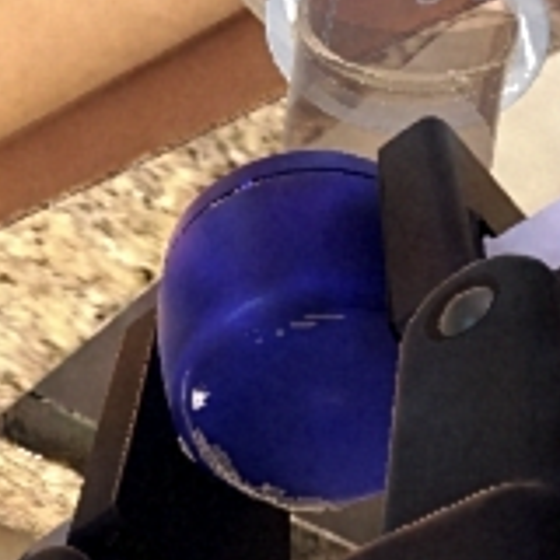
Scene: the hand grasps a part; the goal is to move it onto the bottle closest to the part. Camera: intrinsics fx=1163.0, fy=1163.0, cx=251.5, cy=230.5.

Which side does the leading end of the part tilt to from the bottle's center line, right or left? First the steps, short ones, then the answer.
Leading end at (304, 263)
20 mm back along its center line: (325, 398)
If it were straight, that would be at (270, 429)
The difference has a component of 48.9 px right
At about 10.8 px/mm, that's 48.9 / 10.8 = 4.5 mm
Its back end leans asin(4.5 / 20) = 13° that way, so its leading end points left
=> Left
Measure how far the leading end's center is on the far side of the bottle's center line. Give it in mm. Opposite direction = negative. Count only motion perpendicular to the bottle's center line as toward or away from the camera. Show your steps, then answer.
Leading end at (304, 263), bottle at (385, 148)
Gap along the axis ≈ 13.5 mm
Pushed straight on, it lands at (323, 169)
Its miss has a component of 31.7 px farther from the camera
Scale that way ≈ 6.14 px/mm
Offset = 31.7 / 6.14 = 5.2 mm
=> 5.2
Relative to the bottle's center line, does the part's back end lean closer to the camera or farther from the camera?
Closer
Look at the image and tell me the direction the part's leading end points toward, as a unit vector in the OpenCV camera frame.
[-0.06, -0.59, 0.80]
